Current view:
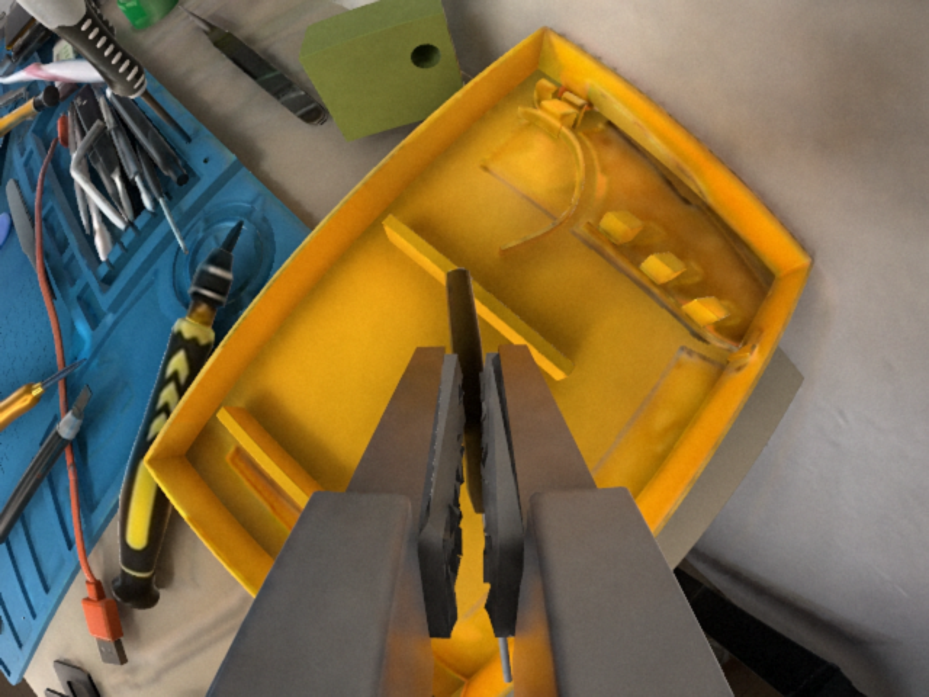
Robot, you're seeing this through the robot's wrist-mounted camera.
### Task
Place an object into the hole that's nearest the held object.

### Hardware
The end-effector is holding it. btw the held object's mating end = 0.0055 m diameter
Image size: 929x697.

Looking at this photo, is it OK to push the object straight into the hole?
No. Swing the object's rear end 11° toward the viewer, pivoting on its leading end. Shift the object 1.9 mm toward the viewer. Then push it straight in.
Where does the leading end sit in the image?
(456, 271)
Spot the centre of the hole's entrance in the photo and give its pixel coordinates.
(425, 56)
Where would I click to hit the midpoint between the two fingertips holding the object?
(472, 394)
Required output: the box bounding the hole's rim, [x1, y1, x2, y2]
[410, 44, 441, 68]
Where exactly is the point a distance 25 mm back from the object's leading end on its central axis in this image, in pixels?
(474, 410)
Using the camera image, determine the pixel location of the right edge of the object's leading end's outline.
(469, 270)
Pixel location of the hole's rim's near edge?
(424, 44)
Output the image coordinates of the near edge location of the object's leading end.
(456, 267)
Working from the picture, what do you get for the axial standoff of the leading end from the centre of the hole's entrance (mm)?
70.6
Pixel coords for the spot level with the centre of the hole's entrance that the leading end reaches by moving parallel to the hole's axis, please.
(427, 61)
